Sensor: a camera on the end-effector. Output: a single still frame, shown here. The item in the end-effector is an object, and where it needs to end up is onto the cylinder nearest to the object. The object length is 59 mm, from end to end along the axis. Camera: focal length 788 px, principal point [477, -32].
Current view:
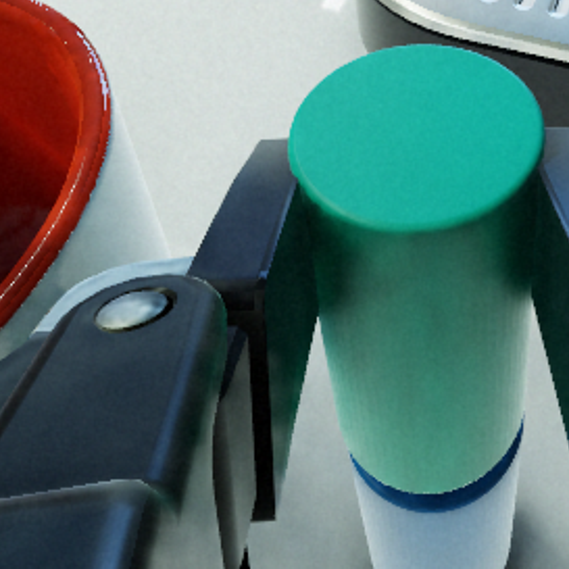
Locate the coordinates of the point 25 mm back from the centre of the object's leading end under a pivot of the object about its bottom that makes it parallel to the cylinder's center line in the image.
[426, 310]

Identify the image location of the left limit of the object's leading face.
[336, 402]

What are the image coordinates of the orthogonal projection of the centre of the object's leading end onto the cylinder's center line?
[433, 386]

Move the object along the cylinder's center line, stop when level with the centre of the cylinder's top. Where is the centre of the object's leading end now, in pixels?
[432, 411]

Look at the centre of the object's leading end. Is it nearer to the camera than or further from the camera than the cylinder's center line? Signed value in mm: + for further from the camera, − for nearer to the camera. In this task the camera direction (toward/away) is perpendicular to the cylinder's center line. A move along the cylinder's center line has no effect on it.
-0.8

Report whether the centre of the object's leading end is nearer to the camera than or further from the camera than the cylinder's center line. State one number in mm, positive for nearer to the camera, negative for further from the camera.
0.8

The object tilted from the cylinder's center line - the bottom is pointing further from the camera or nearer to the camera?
nearer

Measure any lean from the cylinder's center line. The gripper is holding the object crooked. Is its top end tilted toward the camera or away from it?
away

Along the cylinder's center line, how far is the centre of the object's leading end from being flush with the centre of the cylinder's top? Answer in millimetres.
6.9 mm

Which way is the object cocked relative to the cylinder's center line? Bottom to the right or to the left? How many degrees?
0°

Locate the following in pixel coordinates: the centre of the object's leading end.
[431, 392]

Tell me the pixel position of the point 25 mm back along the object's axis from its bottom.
[426, 298]

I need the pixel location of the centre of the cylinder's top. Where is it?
[434, 406]
